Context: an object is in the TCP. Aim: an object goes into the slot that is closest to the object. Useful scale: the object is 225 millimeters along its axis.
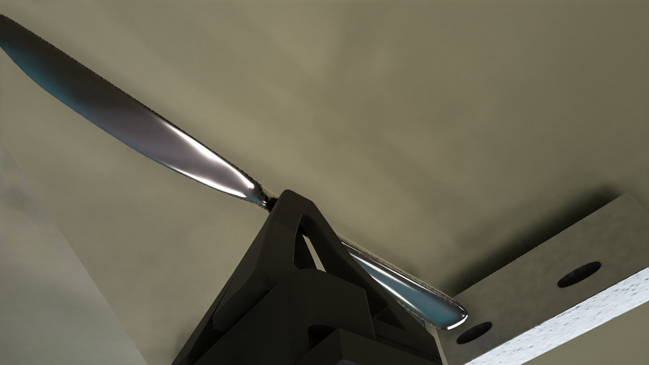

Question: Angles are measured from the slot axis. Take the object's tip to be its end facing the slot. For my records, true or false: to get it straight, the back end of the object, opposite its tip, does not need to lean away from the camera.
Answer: True
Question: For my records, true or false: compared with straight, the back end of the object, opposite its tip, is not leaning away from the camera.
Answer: False
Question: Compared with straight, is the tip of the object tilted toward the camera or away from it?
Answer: The tip is tilted 13° toward the camera.
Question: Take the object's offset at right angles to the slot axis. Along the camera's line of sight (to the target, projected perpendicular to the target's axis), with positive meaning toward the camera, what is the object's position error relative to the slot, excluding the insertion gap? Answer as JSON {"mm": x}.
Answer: {"mm": -5.5}
